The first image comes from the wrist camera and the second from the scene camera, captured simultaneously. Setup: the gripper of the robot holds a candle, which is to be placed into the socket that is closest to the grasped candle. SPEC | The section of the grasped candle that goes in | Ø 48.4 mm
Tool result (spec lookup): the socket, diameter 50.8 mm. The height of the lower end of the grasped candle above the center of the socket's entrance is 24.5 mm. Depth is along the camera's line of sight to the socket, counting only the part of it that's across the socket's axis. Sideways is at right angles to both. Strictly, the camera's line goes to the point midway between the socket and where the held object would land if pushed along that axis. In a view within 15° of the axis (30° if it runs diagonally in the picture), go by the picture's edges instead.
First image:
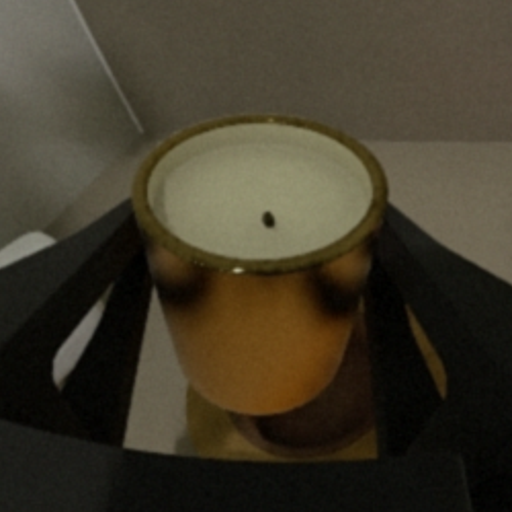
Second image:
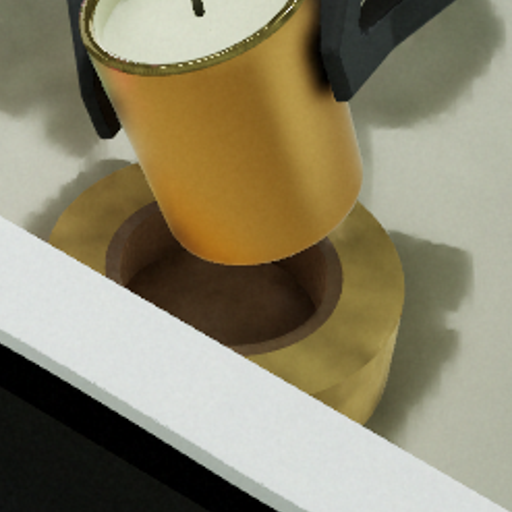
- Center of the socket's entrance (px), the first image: (309, 376)
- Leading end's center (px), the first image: (259, 346)
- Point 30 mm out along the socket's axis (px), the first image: (279, 330)
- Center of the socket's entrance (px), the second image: (223, 269)
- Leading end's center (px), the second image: (266, 198)
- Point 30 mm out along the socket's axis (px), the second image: (235, 177)
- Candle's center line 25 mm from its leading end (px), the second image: (238, 119)
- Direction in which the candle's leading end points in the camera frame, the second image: [0.35, 0.65, 0.68]
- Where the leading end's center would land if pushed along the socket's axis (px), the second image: (256, 272)
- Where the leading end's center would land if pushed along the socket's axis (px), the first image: (285, 381)
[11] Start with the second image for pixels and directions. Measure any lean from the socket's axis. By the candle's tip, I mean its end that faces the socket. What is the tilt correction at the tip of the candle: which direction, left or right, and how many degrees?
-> Left, 20°
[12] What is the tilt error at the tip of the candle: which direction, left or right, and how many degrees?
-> Right, 20°
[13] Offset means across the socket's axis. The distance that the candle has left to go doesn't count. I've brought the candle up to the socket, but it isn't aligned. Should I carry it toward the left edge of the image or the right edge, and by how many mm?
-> The left edge, 7.9 mm
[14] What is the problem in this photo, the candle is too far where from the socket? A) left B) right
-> B
